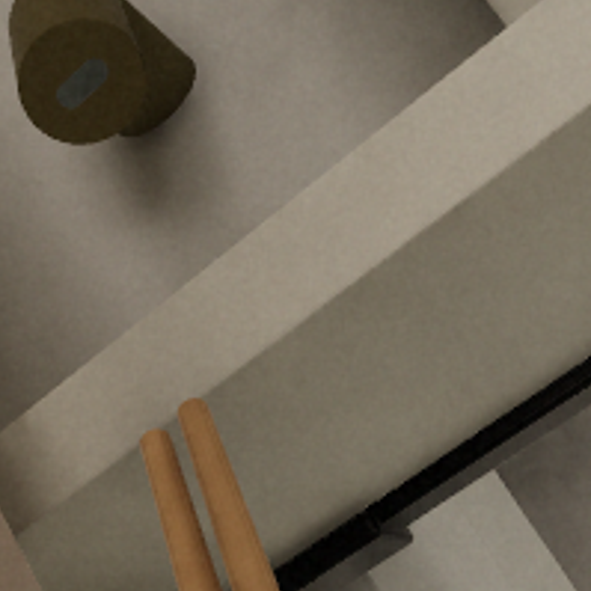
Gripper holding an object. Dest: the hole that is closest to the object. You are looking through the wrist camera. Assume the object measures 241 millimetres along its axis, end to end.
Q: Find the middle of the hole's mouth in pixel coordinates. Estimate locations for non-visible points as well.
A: [82, 83]

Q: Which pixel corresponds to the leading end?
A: [172, 423]

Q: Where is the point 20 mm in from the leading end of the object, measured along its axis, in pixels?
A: [199, 506]

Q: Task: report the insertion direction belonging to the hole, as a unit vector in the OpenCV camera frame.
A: [-0.12, -0.61, 0.78]

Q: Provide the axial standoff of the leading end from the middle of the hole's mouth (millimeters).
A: 145

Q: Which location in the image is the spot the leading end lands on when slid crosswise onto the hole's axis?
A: [178, 433]

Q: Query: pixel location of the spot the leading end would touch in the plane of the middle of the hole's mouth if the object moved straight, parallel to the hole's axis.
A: [78, 75]

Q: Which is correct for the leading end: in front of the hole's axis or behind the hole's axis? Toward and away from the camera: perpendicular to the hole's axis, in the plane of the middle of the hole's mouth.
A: In front

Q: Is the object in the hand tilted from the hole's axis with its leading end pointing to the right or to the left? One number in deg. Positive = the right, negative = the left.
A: -2

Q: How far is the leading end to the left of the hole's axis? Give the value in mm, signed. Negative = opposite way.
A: 0

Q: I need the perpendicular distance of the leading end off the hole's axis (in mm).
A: 2
